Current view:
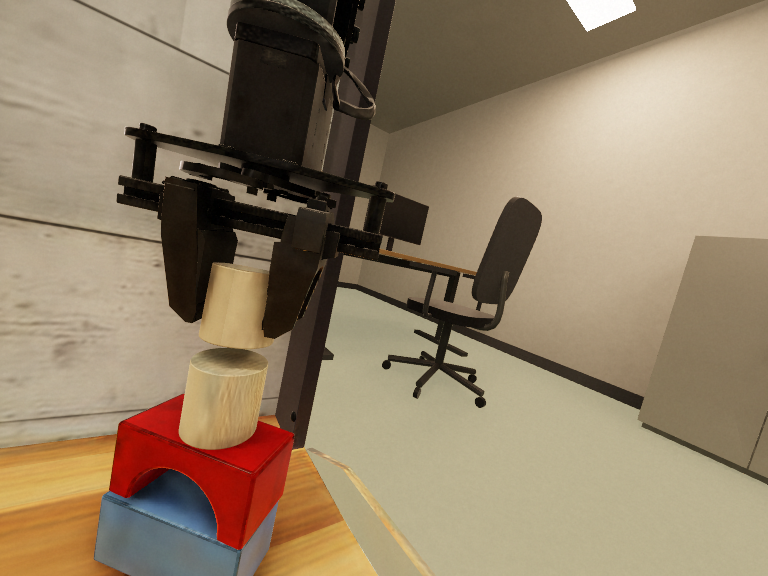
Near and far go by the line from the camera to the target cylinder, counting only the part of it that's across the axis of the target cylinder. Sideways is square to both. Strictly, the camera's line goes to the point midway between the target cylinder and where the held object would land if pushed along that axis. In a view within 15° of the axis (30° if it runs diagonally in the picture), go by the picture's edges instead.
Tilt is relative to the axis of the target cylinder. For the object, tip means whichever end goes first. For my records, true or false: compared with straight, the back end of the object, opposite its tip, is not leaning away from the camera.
False

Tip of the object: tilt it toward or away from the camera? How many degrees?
Away, 3°

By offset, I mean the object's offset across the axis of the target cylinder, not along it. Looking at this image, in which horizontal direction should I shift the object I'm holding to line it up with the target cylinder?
To the left.

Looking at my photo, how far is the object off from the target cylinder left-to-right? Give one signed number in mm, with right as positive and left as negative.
+0.9 mm

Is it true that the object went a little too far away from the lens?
Yes

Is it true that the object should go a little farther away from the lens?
No
